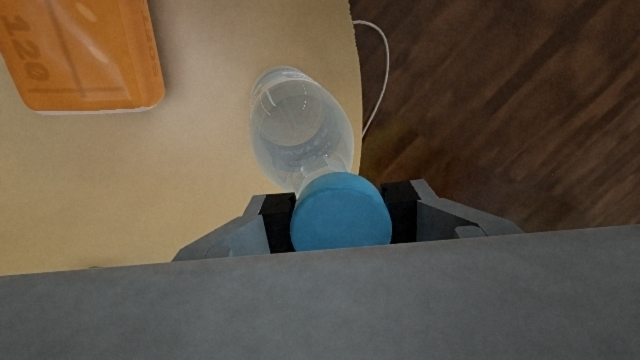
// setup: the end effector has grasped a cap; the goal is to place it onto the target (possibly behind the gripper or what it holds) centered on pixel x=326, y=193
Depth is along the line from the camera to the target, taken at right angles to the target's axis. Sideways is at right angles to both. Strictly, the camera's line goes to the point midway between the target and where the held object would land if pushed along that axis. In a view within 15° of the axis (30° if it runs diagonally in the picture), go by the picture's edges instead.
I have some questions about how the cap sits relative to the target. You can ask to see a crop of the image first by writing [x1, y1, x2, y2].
[230, 90, 420, 280]
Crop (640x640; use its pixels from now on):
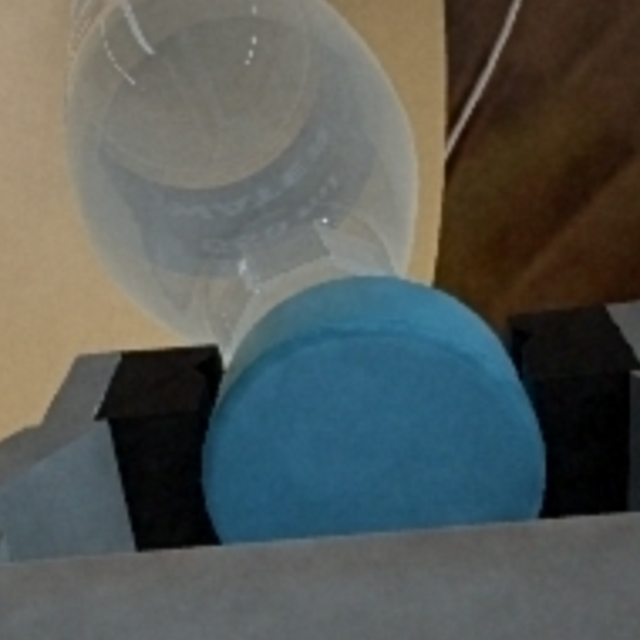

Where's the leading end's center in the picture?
(368, 415)

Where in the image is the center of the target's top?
(325, 347)

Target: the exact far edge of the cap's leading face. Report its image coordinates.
(421, 538)

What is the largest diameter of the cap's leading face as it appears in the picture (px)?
300 px

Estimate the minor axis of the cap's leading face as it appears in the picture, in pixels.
274 px

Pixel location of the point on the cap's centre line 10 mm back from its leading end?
(371, 459)

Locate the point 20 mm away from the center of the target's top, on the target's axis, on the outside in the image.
(365, 434)

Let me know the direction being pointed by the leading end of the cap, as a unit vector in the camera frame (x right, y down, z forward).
[0.04, -0.31, 0.95]

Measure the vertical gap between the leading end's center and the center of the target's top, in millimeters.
23.7 mm

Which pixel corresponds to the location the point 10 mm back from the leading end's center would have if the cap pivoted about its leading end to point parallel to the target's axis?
(396, 471)

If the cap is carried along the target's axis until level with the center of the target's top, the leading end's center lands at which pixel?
(319, 314)

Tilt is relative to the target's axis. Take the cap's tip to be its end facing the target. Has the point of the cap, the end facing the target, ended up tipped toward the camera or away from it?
Away from it

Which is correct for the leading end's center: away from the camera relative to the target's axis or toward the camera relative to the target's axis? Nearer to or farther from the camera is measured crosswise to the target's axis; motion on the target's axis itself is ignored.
Toward

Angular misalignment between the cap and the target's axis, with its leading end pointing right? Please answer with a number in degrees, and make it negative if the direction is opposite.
9

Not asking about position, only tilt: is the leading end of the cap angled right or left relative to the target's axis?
Right
